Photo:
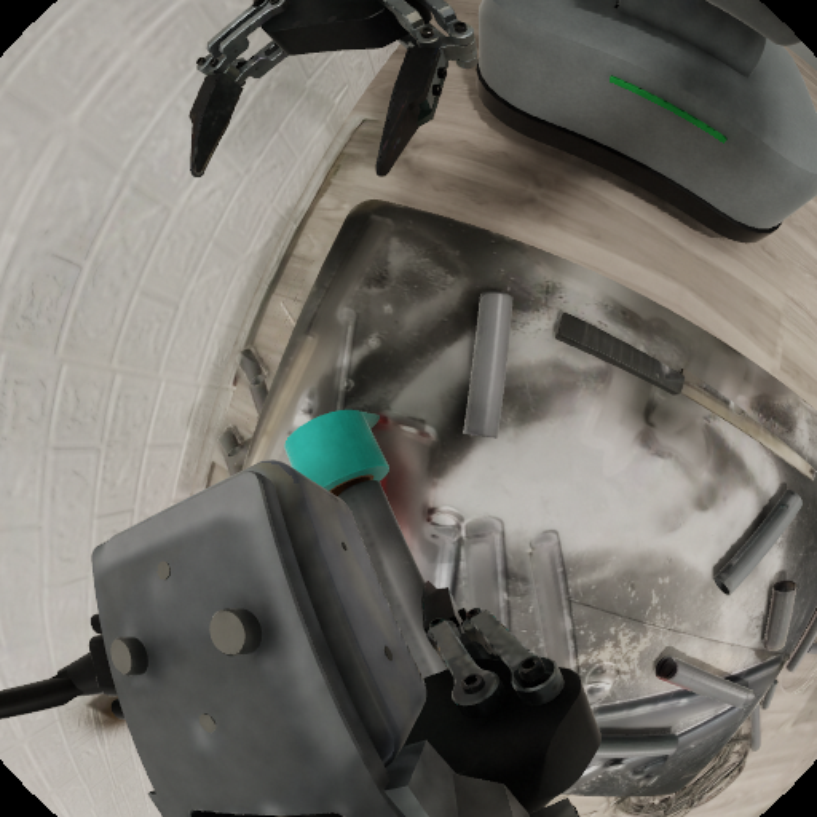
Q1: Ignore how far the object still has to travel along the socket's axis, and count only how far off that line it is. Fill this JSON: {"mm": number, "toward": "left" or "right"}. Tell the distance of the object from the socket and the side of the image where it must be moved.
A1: {"mm": 4.3, "toward": "left"}

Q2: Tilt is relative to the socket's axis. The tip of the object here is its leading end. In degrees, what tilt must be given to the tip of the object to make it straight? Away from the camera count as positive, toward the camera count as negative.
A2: -6°

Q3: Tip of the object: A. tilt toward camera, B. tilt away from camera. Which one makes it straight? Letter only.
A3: A

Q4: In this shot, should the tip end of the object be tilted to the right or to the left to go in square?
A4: It should be tilted to the left.

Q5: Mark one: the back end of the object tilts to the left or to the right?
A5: left
